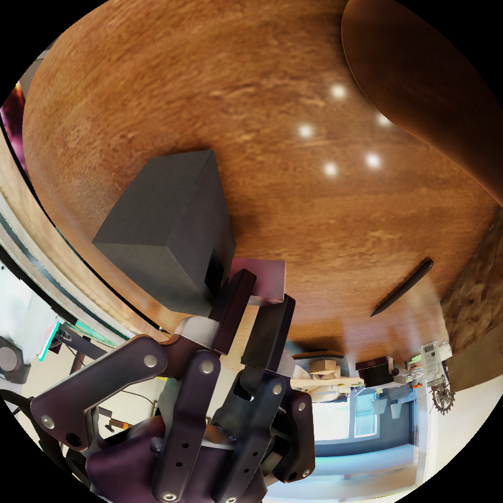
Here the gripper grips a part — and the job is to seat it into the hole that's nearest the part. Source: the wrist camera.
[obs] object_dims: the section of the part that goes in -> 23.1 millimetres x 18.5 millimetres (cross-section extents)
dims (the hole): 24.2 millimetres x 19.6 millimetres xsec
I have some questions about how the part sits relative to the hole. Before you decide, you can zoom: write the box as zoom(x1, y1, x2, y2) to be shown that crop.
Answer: zoom(170, 200, 310, 340)
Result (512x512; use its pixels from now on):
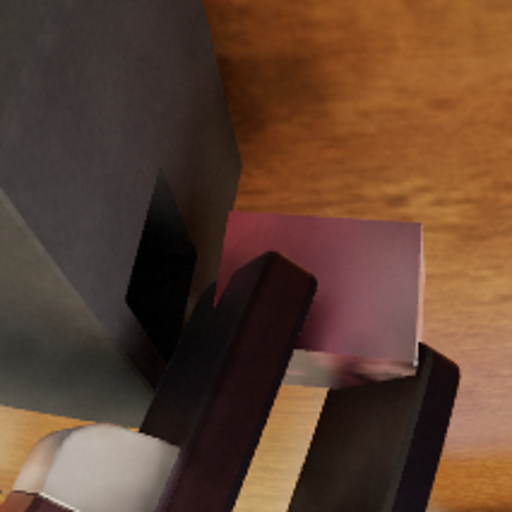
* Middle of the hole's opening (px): [166, 274]
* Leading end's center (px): [236, 302]
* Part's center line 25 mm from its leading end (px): [411, 313]
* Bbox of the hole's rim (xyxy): [124, 164, 197, 372]
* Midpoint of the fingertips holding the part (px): [330, 328]
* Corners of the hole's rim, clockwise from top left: [160, 164], [197, 255], [173, 372], [124, 300]
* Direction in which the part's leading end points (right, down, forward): [-0.99, -0.04, 0.16]
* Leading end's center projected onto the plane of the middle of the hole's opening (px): [180, 297]
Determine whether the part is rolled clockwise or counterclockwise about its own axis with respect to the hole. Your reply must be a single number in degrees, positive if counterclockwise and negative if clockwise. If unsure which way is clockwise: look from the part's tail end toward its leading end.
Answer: 6
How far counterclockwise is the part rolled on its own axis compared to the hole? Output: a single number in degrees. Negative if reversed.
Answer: 6
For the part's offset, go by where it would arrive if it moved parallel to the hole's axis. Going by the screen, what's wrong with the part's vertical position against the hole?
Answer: It's low
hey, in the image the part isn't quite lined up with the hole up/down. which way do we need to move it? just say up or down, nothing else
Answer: up
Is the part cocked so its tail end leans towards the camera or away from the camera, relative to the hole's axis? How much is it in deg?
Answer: Towards, 1°
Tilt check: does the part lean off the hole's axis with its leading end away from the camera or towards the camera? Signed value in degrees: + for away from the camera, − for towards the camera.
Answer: 1
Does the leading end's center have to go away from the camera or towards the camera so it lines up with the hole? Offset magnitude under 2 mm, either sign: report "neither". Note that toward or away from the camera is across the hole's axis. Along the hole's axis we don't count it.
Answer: Towards
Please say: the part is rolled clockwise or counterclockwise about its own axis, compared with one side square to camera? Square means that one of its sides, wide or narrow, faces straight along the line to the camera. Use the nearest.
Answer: Clockwise
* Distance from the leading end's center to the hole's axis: 8.4 mm
